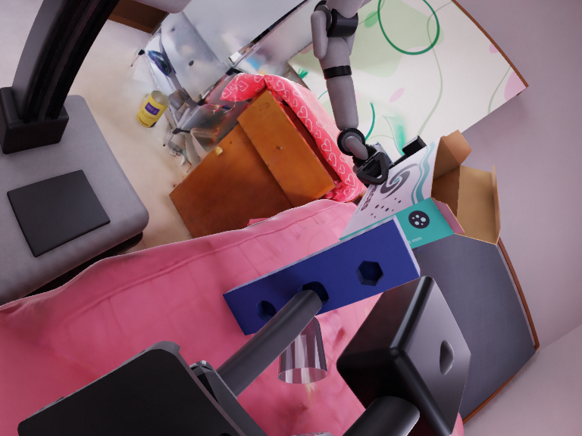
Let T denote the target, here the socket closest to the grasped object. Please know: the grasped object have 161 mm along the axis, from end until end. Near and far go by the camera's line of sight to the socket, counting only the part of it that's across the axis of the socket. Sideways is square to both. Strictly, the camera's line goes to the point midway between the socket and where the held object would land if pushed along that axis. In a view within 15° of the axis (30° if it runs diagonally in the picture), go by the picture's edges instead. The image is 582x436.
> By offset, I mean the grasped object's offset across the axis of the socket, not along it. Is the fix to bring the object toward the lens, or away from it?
Toward the lens, 4.6 mm.

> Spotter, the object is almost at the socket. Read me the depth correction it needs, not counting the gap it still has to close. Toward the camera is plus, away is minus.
+4.6 mm

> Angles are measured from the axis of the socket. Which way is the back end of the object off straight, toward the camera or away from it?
Away from the camera, by 9°.

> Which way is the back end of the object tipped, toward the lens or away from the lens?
Away from the lens

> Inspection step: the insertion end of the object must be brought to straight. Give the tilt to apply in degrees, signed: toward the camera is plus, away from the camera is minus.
-9°
